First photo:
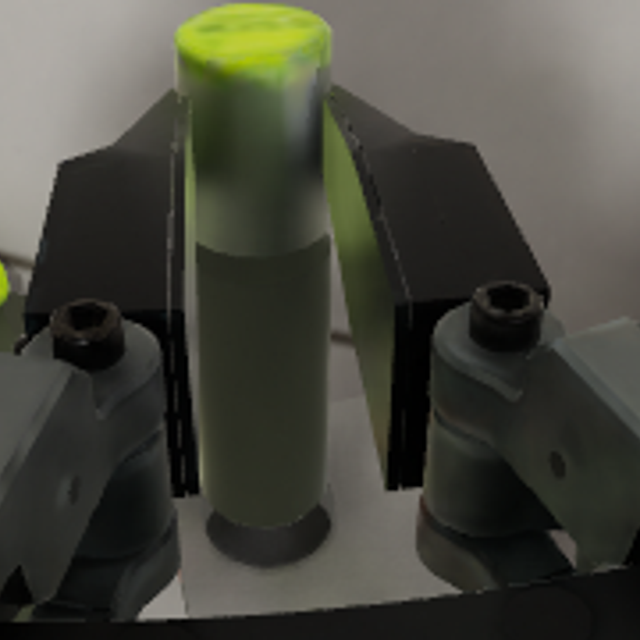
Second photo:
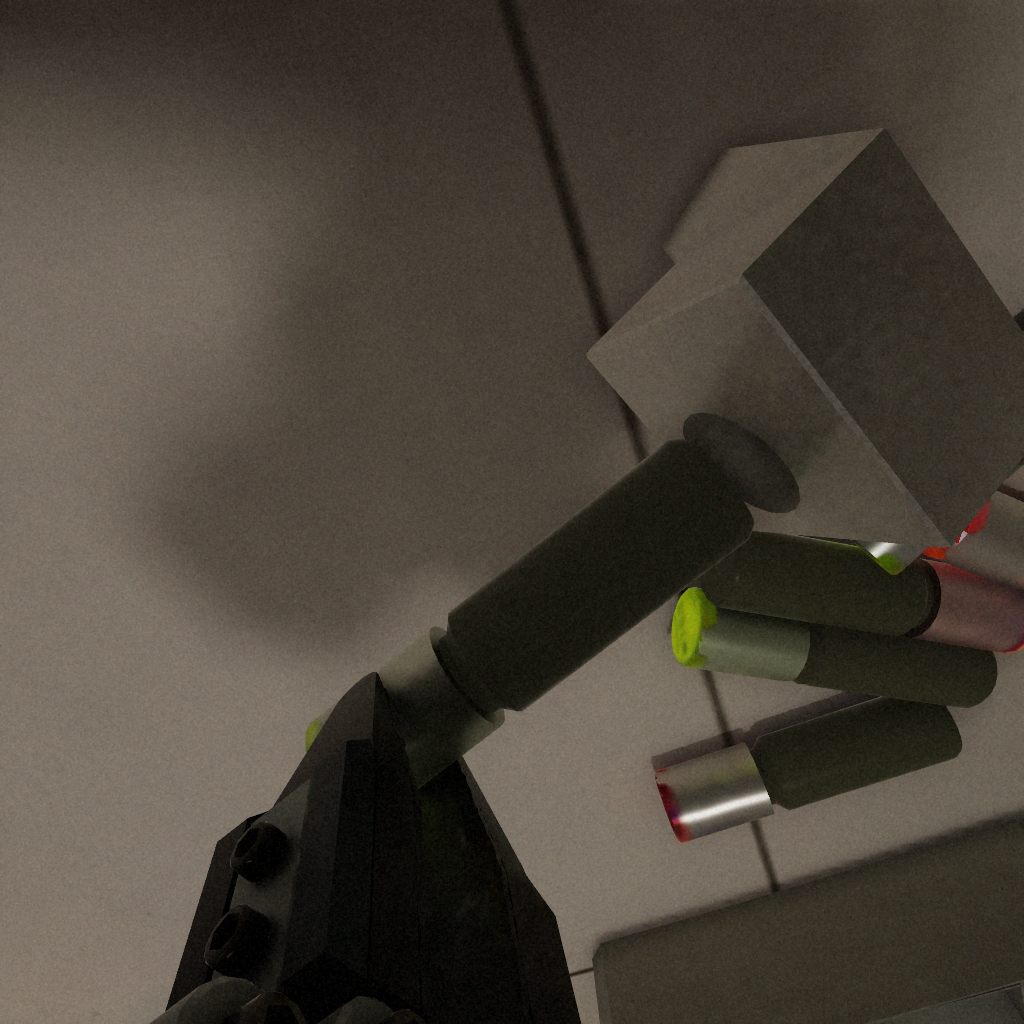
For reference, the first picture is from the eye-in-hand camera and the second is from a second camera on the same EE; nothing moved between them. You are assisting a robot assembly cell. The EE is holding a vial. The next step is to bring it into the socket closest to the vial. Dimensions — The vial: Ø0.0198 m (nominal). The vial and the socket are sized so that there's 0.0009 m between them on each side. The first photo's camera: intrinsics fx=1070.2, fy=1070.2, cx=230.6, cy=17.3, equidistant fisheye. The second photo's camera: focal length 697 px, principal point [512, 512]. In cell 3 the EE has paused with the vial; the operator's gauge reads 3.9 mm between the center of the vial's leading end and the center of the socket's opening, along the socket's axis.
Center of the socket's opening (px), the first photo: [267, 508]
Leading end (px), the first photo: [264, 488]
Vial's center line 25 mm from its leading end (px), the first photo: [261, 368]
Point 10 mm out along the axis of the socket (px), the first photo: [266, 479]
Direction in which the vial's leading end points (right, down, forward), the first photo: [0.03, 0.94, 0.34]
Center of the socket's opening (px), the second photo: [738, 464]
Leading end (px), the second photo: [716, 482]
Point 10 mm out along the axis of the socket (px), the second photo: [697, 509]
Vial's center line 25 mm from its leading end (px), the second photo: [591, 578]
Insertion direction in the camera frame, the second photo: [0.69, -0.70, 0.18]
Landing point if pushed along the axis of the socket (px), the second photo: [732, 465]
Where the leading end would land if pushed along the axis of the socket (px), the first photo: [265, 499]
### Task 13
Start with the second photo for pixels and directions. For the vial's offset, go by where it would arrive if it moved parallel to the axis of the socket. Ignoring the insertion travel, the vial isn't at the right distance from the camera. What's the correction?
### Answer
Bring it closer to the camera.
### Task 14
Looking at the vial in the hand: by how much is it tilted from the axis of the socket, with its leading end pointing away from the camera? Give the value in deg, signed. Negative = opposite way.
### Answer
-14
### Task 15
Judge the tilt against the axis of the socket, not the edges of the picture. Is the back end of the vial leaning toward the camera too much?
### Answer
No
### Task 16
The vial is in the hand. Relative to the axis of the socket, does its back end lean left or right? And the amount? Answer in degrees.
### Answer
10° left
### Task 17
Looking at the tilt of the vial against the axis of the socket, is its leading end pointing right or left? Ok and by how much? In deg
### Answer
10° right
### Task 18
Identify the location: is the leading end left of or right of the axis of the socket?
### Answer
Left
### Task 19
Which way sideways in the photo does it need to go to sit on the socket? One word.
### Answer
right
